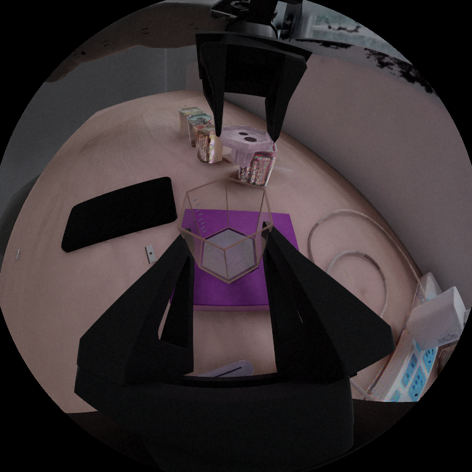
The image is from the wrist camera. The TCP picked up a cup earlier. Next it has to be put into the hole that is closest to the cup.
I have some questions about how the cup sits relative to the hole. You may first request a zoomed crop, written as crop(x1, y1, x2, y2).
crop(150, 180, 310, 340)
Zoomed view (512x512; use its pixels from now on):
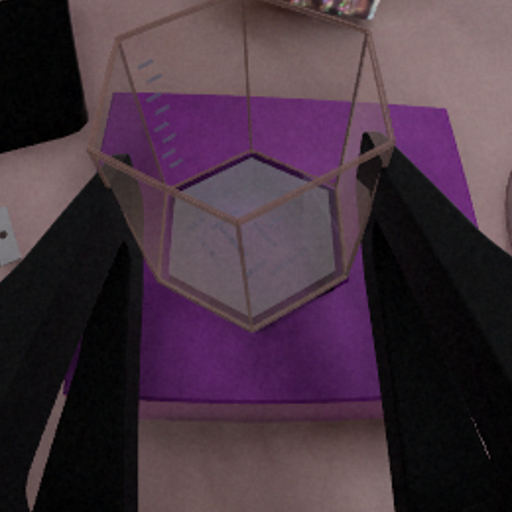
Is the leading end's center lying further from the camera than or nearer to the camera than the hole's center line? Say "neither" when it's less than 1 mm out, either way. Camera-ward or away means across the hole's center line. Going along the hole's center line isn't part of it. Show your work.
Leading end at [251, 233], hole at [256, 233]
Gap along the axis ≈ 6.4 mm
Pushed straight in, it lands at [249, 247]
Its miss has a component of 15.7 px nearer to the camera
Scale that way ≈ 3.98 px/mm
Offset = 15.7 / 3.98 = 3.9 mm
=> Nearer
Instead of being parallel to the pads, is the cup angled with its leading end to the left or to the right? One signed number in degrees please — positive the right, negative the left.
0
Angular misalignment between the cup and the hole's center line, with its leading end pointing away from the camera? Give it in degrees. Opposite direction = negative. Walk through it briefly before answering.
Leading end at [251, 233]
30 mm back along its center line: [244, 141]
If it were straight, that would be at [263, 143]
The difference has a component of 0.4 px further from the camera
At about 4.77 px/mm, that's 0.4 / 4.77 = 0.1 mm
Its top leans asin(0.1 / 30) = 0° that way
=> 0
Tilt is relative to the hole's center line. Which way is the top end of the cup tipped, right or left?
It's tipped left.
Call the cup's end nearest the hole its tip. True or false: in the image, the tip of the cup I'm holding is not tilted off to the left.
True
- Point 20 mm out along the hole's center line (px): [263, 181]
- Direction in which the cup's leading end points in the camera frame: [0.00, 0.58, 0.81]
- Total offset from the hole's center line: 4.1 mm
